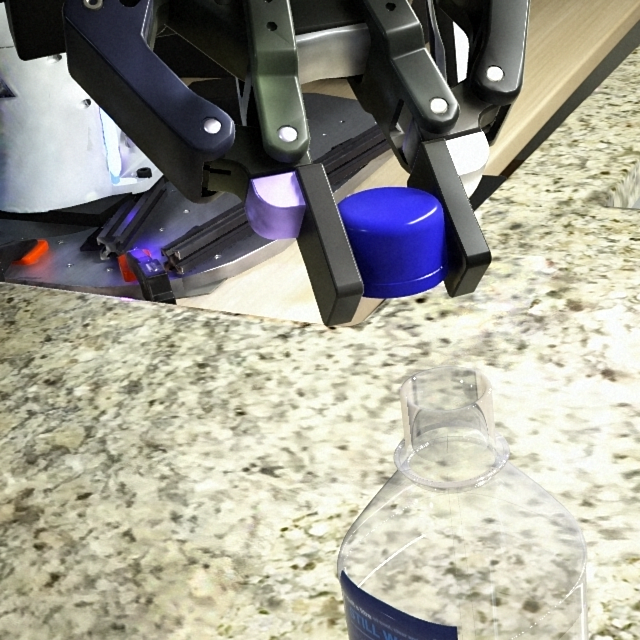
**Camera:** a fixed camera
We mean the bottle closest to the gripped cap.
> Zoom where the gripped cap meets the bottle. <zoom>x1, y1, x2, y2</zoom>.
<zoom>250, 200, 540, 490</zoom>
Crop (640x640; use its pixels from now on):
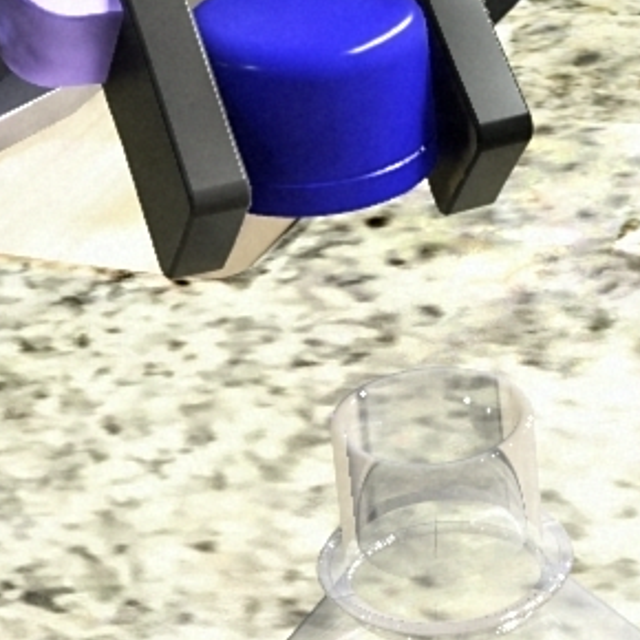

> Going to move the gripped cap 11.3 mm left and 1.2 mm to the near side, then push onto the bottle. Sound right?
No. That move goes the wrong way. Move the gripped cap 11.3 mm right and 1.2 mm to the near side. Then slide it straight on.

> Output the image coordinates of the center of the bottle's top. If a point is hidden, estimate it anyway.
(431, 417)

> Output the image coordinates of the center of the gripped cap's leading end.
(311, 163)

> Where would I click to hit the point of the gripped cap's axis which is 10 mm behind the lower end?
(305, 85)

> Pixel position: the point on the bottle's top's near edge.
(438, 471)

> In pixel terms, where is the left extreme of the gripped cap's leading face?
(185, 172)

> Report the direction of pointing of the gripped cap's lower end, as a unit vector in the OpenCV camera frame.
[0.09, 0.89, 0.45]

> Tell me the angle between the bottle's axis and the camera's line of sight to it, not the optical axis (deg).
59.4

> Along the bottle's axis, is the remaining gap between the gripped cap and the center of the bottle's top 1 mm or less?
No

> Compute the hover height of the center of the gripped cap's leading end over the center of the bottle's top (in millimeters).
35.6

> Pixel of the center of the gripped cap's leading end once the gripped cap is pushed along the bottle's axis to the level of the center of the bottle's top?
(339, 421)

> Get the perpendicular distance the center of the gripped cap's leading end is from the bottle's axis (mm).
11.4
